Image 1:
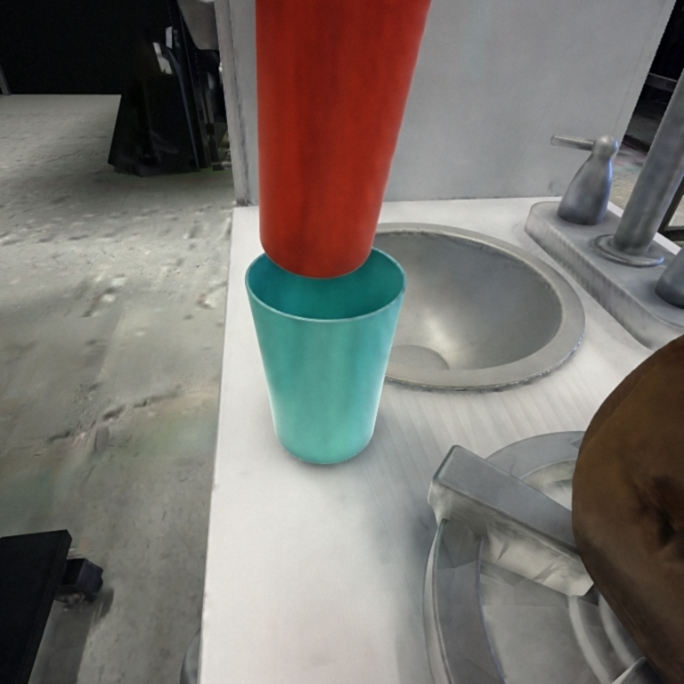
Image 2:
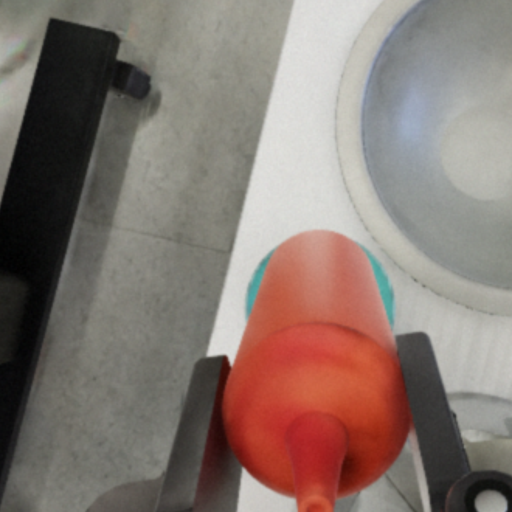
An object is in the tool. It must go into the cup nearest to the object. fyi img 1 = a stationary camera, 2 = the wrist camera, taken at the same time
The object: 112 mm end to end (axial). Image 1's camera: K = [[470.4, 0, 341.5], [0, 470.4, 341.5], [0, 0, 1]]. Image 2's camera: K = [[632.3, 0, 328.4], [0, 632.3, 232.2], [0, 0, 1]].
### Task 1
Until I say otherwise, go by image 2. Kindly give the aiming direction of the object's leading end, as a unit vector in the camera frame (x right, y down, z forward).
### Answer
[-0.01, -0.21, 0.98]
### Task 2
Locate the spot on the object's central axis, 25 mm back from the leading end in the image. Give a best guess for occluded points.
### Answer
(318, 308)
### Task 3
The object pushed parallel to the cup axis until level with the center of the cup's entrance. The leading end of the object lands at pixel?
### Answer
(319, 281)
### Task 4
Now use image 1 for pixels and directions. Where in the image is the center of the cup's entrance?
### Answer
(326, 274)
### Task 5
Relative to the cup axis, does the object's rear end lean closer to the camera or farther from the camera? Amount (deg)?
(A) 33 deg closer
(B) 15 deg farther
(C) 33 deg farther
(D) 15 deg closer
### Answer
D
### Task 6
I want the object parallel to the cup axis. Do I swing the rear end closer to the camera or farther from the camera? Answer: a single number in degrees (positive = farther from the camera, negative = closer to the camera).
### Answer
15
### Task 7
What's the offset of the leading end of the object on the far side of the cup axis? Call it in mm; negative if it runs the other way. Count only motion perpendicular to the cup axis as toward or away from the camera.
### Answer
7.9
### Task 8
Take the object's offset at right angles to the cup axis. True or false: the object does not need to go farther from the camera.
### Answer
True
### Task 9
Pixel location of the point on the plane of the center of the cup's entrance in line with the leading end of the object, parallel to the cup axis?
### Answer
(316, 261)
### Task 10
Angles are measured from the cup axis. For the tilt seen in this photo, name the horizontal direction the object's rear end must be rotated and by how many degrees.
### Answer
Left, 5°
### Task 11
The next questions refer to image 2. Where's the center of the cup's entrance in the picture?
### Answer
(320, 308)
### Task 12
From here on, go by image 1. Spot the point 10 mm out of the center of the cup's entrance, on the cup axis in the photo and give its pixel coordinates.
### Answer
(326, 244)
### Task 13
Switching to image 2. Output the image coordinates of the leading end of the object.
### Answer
(319, 281)
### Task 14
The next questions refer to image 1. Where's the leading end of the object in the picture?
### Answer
(315, 241)
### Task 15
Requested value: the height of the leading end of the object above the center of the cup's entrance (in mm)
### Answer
7.1
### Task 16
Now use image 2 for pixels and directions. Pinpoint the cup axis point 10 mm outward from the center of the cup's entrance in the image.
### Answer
(320, 309)
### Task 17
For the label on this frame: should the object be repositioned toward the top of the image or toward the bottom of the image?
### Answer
Bottom
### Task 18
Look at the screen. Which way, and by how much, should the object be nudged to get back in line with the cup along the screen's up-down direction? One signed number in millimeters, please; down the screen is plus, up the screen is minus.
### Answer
+8.5 mm
